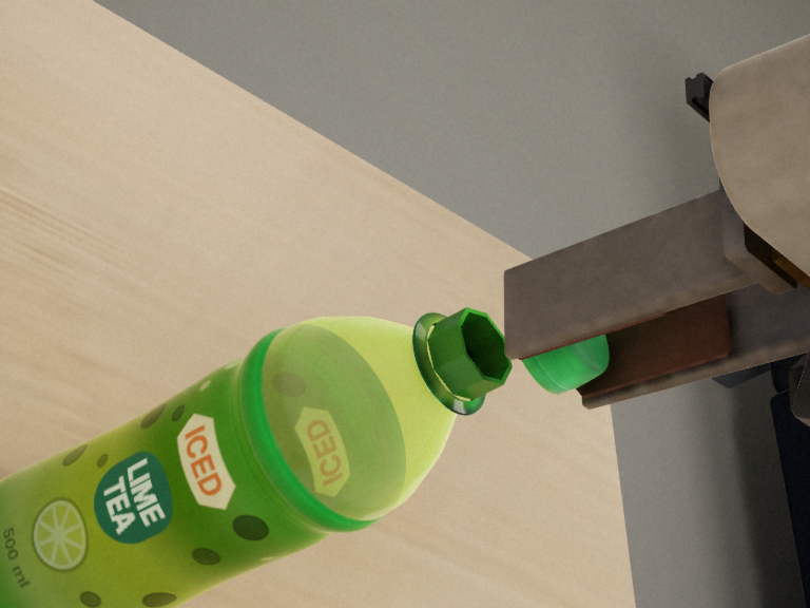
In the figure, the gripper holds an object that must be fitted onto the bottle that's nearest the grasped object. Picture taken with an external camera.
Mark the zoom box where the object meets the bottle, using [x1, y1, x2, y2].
[350, 240, 610, 500]
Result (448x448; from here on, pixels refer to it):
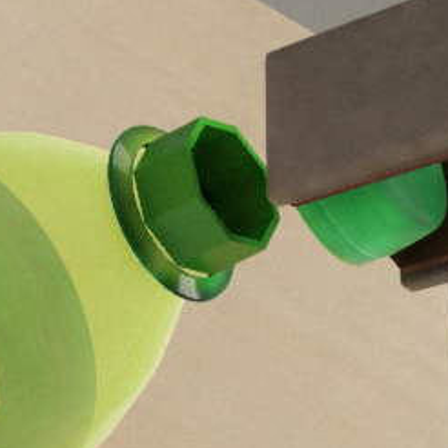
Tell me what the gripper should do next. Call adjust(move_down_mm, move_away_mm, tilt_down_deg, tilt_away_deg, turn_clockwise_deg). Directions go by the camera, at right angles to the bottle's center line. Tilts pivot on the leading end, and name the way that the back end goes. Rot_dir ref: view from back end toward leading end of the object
adjust(-7.3, 4.6, 1, -7, 0)
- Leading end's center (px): (324,186)
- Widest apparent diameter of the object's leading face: 177 px
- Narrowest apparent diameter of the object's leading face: 69 px
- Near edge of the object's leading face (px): (292,202)
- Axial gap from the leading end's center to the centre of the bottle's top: 18 mm
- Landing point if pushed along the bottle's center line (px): (240,227)
